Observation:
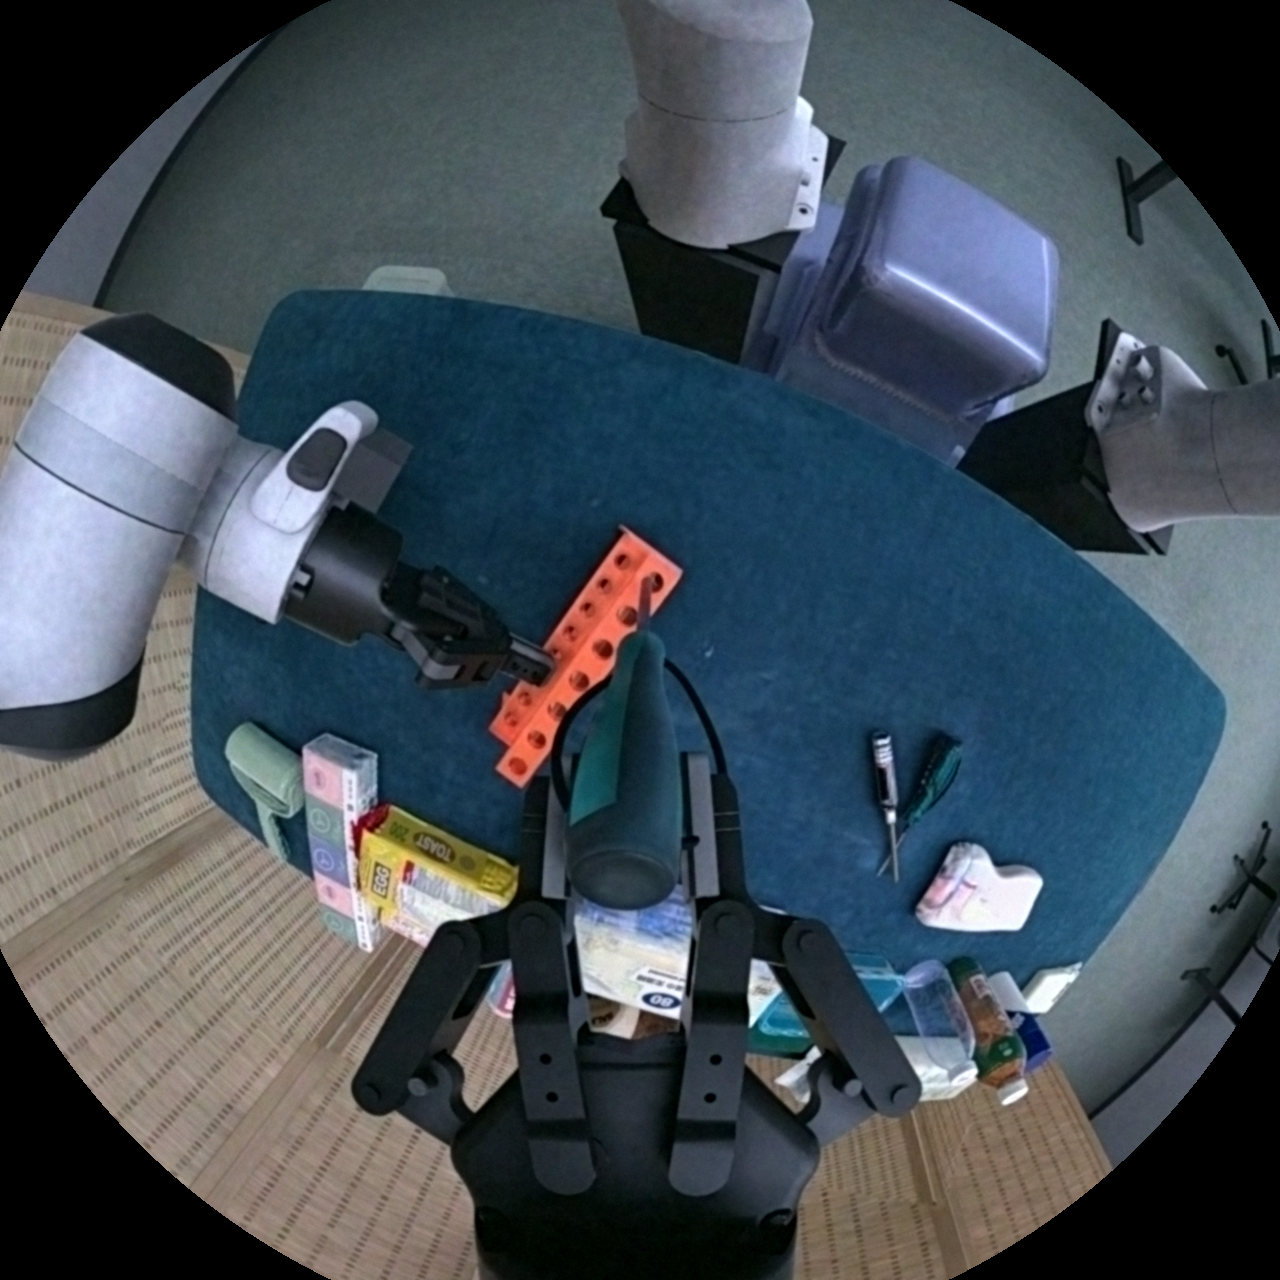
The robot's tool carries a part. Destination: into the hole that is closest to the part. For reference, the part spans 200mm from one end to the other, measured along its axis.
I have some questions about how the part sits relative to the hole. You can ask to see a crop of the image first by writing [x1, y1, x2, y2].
[600, 520, 700, 620]
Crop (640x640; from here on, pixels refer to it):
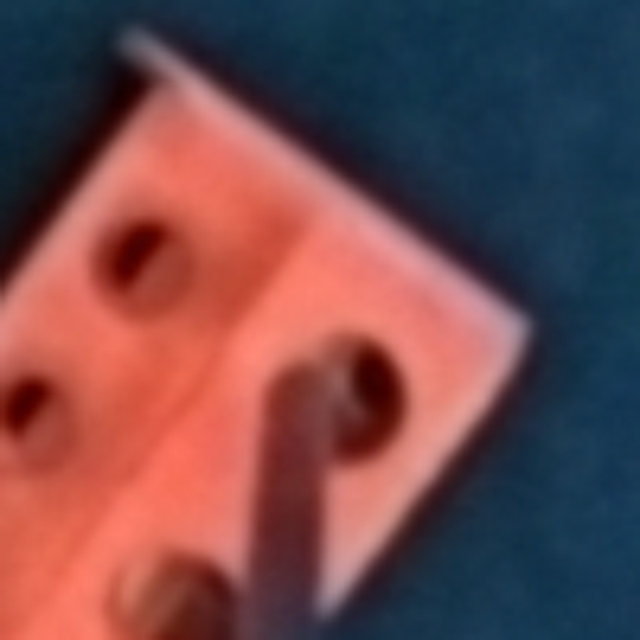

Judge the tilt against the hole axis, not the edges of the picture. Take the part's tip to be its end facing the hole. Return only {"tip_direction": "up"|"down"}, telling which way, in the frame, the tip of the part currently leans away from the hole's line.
{"tip_direction": "up"}

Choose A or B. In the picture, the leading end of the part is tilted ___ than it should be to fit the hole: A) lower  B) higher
B

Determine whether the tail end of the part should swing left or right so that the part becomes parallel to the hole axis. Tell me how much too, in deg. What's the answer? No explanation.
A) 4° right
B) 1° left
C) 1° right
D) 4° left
D

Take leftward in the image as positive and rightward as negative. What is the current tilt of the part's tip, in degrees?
4°

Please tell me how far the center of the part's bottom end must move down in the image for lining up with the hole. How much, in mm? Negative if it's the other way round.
3
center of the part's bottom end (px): (300, 370)
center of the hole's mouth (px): (336, 400)
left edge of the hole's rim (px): (267, 399)
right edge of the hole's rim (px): (406, 401)
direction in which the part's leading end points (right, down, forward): [0.04, -0.41, 0.91]
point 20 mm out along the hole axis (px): (318, 415)
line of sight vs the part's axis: 17°
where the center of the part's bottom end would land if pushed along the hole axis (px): (312, 363)
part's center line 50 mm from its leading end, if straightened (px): (236, 408)
